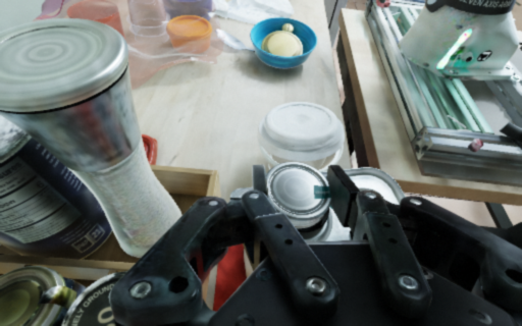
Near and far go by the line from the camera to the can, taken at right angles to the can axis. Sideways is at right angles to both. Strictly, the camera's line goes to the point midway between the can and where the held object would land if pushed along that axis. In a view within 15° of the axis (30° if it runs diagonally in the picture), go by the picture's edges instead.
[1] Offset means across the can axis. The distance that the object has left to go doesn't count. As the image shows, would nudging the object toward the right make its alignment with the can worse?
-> No
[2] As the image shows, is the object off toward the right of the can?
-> No
